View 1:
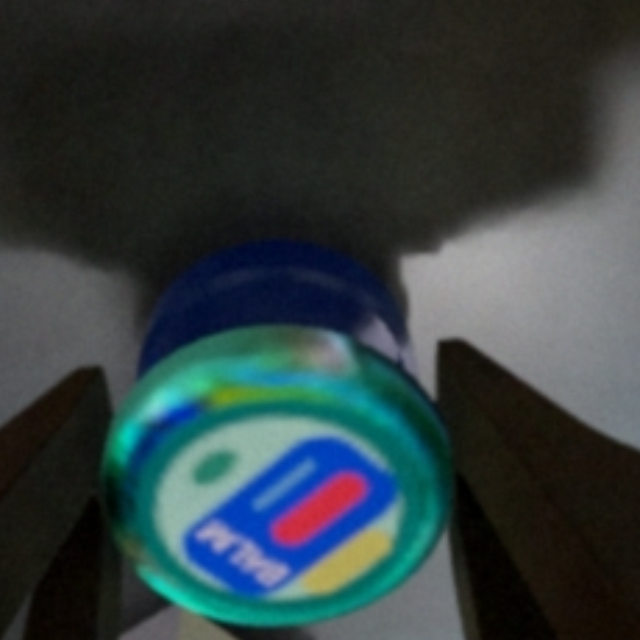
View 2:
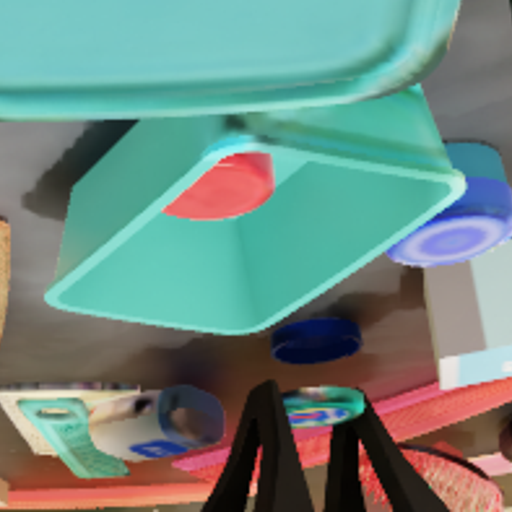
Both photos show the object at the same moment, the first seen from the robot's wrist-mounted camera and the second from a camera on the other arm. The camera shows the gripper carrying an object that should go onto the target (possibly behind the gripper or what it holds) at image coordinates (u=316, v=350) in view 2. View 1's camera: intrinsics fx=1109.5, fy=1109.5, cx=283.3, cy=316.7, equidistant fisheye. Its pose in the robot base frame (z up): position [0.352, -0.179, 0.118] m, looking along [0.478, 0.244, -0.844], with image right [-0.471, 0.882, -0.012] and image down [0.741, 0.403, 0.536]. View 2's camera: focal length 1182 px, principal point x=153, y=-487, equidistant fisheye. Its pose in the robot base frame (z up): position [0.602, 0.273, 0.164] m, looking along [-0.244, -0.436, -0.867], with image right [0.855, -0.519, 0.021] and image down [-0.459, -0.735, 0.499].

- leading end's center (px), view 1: x=278, y=471
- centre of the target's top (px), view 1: x=277, y=390
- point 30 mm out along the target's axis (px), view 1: x=272, y=565
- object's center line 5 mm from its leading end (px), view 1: x=278, y=503
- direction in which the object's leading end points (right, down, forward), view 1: [-0.02, -0.53, 0.85]
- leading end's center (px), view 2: x=313, y=401
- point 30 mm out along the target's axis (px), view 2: x=324, y=421
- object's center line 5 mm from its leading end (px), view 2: x=314, y=412
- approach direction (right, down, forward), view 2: [-0.02, -0.50, 0.87]
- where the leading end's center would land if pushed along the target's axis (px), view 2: x=309, y=353
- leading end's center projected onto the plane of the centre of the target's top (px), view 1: x=280, y=362
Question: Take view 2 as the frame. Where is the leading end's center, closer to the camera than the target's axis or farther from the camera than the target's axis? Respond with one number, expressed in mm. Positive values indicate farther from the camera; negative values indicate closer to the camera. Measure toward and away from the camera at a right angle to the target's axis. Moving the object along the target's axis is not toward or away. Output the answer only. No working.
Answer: 3
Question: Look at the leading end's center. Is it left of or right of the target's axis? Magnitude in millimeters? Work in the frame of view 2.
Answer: 3 mm left
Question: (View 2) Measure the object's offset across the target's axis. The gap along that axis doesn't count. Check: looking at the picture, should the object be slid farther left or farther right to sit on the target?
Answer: Farther right
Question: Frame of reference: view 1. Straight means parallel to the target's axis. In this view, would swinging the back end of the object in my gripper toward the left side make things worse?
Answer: No
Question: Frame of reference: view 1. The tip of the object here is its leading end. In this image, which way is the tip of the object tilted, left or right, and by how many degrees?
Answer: Left, 2 degrees
